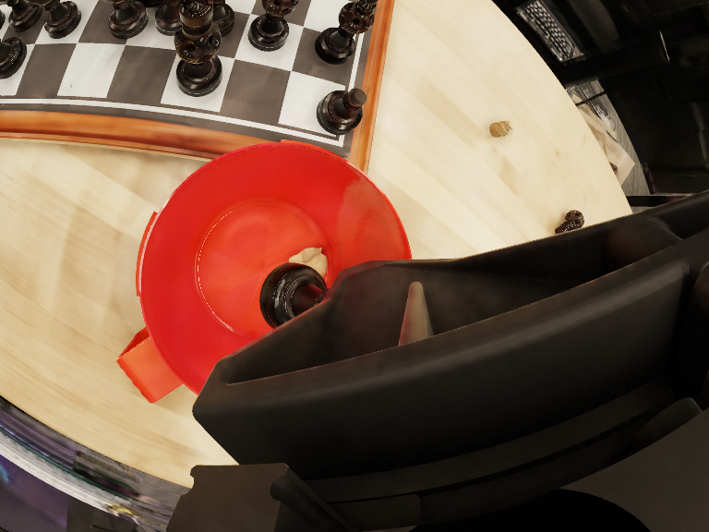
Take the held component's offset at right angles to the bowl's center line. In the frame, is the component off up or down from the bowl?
down
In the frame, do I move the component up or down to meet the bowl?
up
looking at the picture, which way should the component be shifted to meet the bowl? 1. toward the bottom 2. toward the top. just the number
2
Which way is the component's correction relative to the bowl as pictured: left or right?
Right
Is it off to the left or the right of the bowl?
left
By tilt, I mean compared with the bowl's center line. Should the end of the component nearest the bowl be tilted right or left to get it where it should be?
right
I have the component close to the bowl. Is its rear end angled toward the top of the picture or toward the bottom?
Top
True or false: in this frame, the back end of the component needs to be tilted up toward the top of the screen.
False
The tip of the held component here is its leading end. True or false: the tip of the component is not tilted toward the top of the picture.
True
